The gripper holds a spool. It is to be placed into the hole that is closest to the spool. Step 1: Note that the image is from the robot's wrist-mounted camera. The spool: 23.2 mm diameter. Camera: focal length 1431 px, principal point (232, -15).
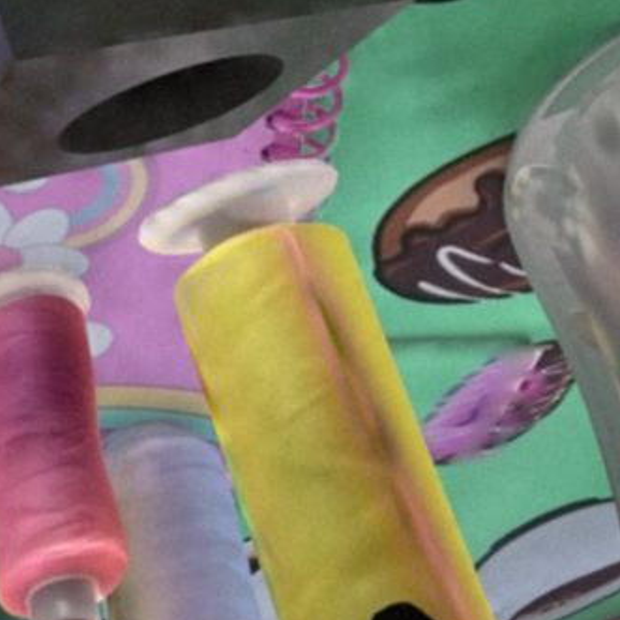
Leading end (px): (236, 202)
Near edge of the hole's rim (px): (159, 75)
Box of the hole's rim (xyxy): [56, 54, 284, 154]
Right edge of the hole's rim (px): (285, 64)
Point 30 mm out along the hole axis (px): (263, 365)
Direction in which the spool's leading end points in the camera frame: [-0.32, -0.84, 0.43]
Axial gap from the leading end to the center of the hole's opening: 12.7 mm
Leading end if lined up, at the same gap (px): (208, 212)
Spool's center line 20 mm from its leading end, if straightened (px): (300, 379)
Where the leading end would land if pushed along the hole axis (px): (198, 97)

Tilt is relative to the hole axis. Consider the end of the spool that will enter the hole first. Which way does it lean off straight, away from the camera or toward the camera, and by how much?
Away from the camera, 7°

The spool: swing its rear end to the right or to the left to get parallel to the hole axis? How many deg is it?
0°

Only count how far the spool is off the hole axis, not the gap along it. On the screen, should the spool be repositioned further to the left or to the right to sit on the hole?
It should be repositioned further to the left.

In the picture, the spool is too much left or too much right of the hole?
Too much right
